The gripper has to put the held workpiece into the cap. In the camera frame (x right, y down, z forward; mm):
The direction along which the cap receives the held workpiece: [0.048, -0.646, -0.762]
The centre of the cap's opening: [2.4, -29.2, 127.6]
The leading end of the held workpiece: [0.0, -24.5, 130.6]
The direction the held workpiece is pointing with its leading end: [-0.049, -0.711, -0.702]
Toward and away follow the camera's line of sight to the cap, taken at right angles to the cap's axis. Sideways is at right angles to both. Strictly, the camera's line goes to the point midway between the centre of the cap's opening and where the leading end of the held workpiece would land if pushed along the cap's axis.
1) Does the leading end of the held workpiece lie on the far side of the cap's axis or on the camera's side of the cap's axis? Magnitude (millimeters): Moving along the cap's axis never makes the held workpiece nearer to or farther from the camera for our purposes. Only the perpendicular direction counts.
camera's side, 1.8 mm
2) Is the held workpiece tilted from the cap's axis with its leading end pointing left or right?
left
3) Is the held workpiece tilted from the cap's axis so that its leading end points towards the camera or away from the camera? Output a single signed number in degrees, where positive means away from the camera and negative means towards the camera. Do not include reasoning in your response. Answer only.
5
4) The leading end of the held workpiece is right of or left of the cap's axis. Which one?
left
